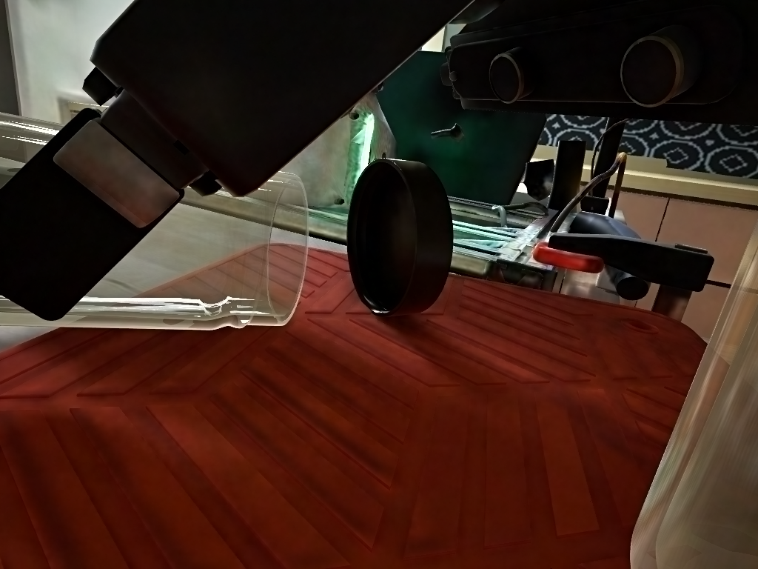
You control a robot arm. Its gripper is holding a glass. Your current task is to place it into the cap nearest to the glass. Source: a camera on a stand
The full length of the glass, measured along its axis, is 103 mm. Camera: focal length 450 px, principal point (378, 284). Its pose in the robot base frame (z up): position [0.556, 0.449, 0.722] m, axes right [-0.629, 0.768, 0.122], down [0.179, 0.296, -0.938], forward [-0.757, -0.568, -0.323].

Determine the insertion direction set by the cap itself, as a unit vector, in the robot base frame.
[-0.91, 0.42, 0.01]

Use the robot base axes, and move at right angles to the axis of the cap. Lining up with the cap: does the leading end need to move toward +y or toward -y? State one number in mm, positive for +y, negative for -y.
0

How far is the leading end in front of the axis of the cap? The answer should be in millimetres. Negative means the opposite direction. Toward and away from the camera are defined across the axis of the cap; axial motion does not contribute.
-1

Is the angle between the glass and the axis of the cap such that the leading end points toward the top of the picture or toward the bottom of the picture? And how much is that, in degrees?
down, 6.8°

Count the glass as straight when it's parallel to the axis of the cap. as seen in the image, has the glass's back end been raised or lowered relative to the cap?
it's been raised.

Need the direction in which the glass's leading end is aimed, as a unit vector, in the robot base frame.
[-0.89, 0.44, -0.10]

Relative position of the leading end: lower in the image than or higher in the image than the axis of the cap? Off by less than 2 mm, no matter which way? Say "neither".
lower

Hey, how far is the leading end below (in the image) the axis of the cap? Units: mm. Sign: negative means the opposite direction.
+3

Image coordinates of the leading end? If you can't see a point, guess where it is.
(284, 250)

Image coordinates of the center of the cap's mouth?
(376, 239)

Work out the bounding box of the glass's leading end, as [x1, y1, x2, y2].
[266, 174, 309, 325]

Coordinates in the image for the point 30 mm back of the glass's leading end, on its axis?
(174, 238)

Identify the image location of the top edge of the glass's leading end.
(291, 174)

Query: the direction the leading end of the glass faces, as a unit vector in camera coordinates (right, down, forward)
[0.89, 0.07, 0.46]

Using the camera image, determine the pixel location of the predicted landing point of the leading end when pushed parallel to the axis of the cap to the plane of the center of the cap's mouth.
(375, 249)
